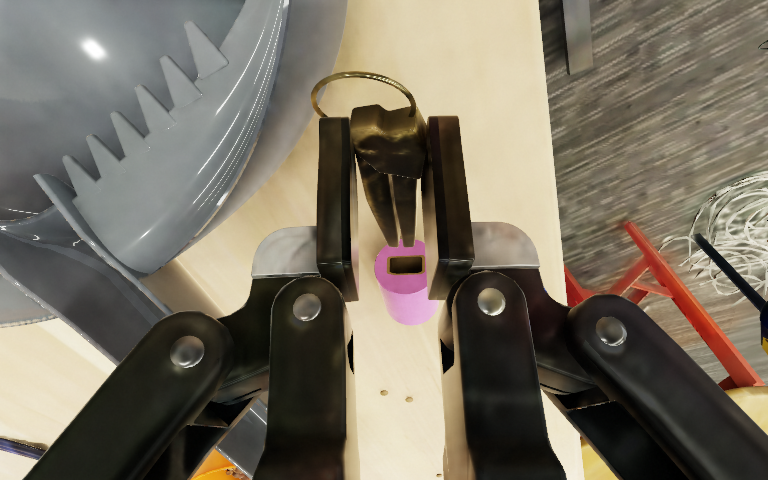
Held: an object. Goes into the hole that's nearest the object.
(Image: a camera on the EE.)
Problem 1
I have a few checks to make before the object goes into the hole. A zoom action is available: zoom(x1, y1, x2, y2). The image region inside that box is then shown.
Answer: zoom(300, 150, 490, 340)
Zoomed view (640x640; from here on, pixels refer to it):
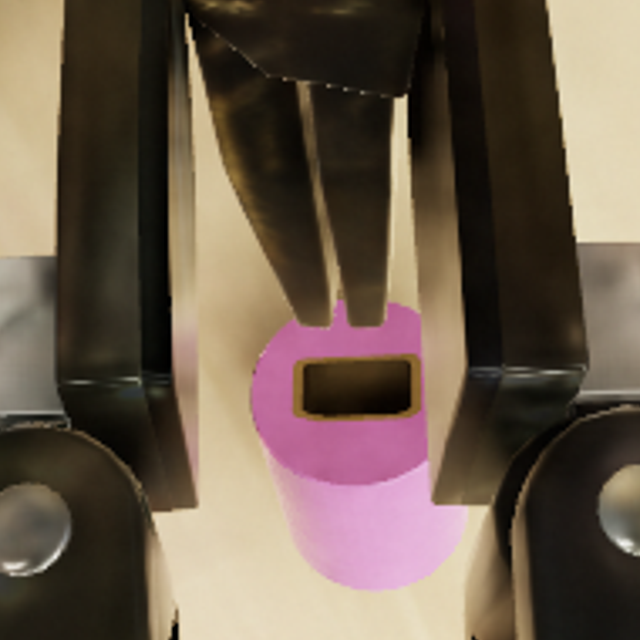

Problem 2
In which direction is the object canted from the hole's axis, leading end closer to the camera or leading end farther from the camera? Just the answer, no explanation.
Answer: farther

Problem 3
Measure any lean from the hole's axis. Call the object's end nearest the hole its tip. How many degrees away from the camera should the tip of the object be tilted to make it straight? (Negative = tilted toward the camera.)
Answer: -7°

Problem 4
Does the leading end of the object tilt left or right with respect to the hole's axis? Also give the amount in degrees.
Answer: 0°

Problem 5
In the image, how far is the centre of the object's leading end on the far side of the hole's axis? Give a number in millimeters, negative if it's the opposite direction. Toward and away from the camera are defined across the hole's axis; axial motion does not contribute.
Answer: -7.4

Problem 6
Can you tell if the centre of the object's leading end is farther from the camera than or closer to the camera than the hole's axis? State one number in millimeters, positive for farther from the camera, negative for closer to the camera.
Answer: -7.4

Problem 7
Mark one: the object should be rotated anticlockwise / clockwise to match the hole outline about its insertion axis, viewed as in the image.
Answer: anticlockwise

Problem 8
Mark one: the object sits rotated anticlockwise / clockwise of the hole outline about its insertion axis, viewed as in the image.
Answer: clockwise

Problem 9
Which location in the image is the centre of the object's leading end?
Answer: [340, 305]

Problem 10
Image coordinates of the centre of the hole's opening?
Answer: [356, 387]

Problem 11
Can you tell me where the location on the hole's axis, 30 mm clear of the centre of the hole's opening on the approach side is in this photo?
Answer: [335, 262]

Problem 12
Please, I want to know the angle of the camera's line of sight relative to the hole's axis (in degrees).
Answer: 29°

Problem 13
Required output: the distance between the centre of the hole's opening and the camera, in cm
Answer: 17.8 cm

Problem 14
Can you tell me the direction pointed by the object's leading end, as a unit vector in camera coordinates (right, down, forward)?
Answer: [0.11, 0.42, 0.90]

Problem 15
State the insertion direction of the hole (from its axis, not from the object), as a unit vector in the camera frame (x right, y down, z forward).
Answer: [0.13, 0.52, 0.84]

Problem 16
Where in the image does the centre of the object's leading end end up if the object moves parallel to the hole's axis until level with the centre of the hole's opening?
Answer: [363, 438]

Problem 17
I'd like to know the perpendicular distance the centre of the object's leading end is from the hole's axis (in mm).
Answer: 7.4 mm
